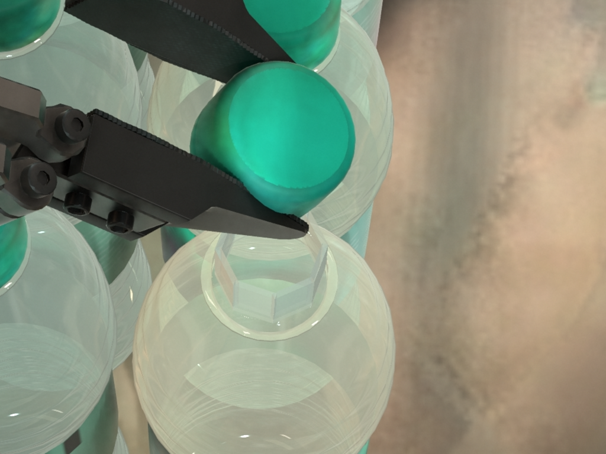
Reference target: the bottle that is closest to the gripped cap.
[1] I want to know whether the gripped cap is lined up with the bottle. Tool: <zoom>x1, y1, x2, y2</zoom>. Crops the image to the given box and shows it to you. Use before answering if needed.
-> <zoom>130, 30, 440, 340</zoom>
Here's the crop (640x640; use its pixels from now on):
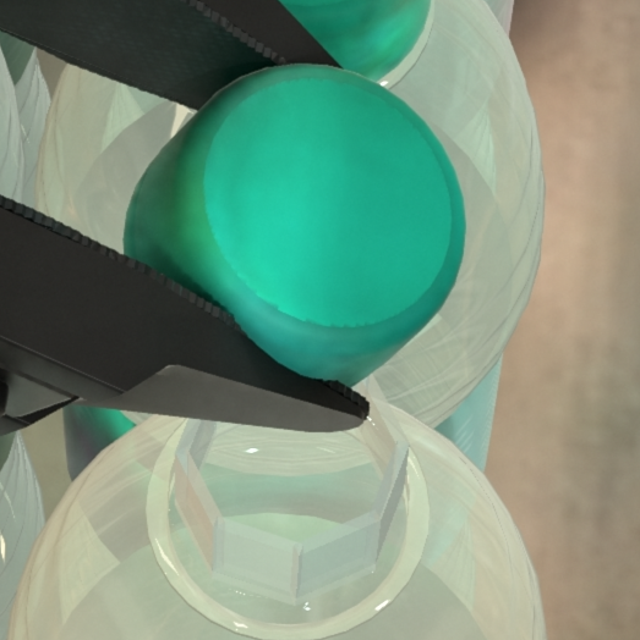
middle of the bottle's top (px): [292, 447]
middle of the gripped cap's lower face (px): [267, 261]
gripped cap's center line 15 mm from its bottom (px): [319, 211]
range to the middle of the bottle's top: 43.8 cm
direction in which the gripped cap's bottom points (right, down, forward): [-0.36, 0.30, 0.89]
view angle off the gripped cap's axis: 28°
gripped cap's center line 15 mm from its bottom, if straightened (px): [271, 191]
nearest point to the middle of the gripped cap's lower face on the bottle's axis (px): [302, 294]
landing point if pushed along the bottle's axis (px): [259, 416]
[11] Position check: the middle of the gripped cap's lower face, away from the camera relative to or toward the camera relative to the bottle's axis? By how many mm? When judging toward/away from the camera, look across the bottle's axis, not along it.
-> away, 3.5 mm
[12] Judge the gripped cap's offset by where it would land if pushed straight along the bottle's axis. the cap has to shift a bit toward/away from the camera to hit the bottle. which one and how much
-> toward, 3.5 mm
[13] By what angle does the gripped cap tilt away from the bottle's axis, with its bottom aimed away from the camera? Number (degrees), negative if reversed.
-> 6
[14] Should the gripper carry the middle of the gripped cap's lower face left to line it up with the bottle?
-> no
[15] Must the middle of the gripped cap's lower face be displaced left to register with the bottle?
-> no
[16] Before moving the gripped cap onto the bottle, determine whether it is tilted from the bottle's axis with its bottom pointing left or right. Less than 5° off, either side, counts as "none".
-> left
